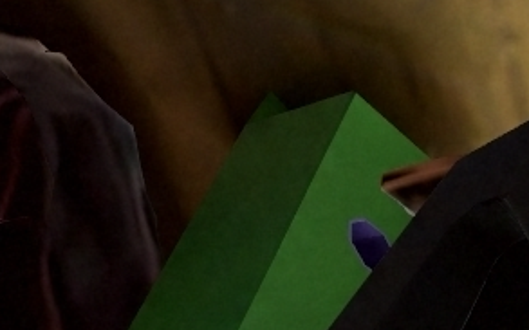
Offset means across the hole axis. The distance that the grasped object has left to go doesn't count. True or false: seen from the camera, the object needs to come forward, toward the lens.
False
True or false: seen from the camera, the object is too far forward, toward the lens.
True
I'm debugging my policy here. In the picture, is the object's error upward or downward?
Upward
